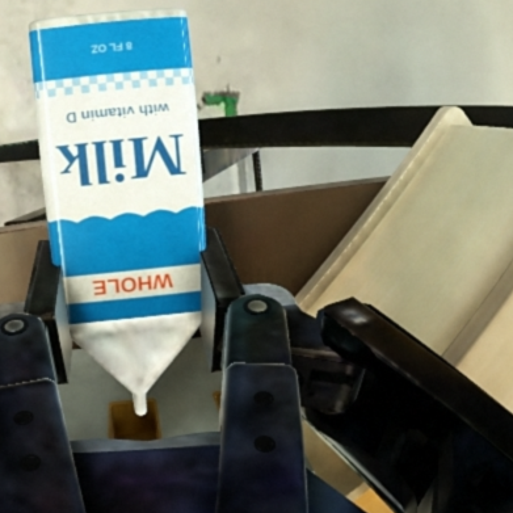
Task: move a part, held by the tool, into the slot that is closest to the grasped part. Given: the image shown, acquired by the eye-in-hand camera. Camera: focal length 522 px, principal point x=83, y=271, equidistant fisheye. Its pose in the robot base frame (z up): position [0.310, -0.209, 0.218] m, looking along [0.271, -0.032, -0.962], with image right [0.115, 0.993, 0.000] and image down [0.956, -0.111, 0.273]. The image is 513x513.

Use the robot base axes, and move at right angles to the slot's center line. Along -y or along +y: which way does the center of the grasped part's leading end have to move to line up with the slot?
-y
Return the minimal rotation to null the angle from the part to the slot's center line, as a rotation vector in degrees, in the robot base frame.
[0, 1, 1]
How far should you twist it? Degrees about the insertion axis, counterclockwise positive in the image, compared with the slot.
-2
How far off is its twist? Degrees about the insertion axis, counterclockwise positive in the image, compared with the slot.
+2
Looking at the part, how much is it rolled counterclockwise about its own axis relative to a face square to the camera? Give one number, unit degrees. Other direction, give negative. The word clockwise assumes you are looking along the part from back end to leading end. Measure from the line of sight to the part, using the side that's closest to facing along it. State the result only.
2
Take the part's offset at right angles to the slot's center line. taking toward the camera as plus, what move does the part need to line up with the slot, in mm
-2.1 mm
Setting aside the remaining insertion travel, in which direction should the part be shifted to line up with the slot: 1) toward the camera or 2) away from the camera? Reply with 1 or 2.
2
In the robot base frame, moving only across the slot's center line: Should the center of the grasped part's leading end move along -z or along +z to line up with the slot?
-z
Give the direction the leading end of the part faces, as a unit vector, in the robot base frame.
[1.00, -0.01, 0.02]
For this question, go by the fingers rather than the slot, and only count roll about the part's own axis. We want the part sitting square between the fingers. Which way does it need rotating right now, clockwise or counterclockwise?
It needs rotating clockwise, by 2°.
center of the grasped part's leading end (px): x=136, y=386
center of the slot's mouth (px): x=134, y=433
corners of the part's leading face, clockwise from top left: x=127, y=362, x=137, y=361, x=147, y=416, x=135, y=417
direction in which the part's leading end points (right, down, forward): [0.10, 0.96, 0.26]
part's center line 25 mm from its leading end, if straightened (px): x=129, y=311
